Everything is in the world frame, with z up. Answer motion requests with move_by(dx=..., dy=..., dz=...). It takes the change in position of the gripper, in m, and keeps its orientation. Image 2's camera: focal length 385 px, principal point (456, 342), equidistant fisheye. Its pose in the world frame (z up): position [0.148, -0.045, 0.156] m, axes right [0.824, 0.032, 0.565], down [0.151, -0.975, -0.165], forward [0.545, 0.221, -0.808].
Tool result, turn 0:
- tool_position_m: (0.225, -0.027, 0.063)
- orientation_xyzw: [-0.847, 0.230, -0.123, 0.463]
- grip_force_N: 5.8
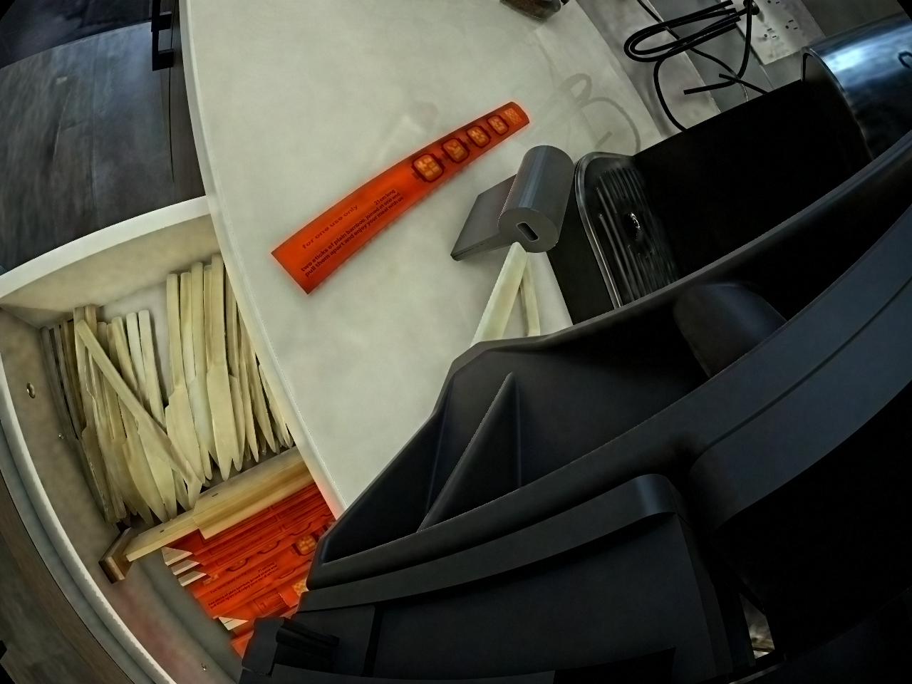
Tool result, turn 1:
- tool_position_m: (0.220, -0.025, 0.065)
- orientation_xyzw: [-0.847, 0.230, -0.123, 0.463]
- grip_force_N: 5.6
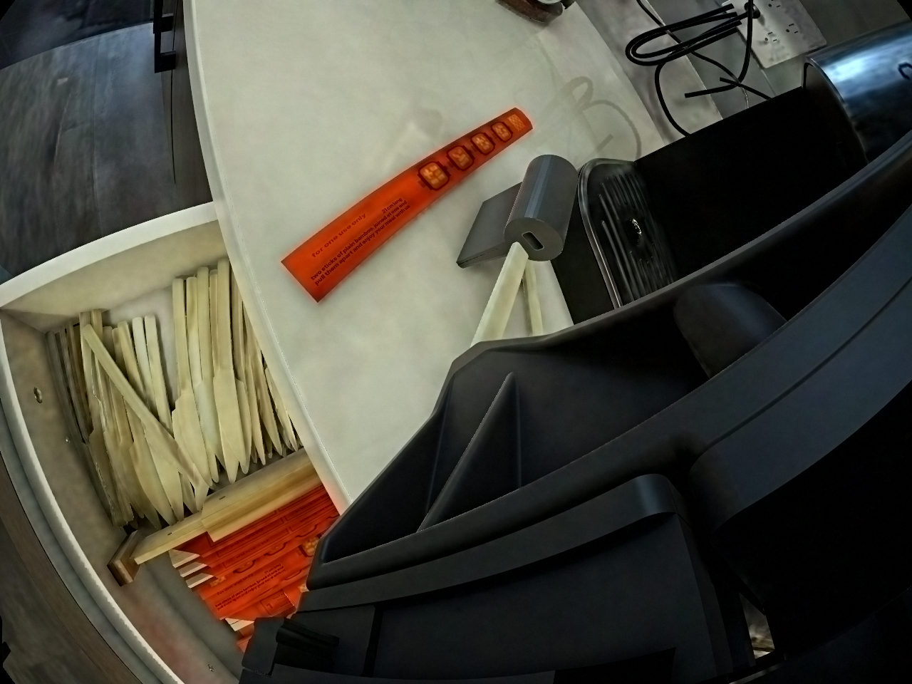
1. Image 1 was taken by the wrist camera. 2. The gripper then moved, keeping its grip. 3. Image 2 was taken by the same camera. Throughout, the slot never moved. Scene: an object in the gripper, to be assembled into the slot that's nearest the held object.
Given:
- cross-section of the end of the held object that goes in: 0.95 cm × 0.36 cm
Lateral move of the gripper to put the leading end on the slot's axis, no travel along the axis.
move_by(dx=0.004, dy=-0.002, dz=0.001)

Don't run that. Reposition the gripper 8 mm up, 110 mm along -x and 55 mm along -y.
move_by(dx=-0.110, dy=-0.055, dz=0.008)

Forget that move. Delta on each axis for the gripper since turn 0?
(-0.005, 0.002, 0.002)
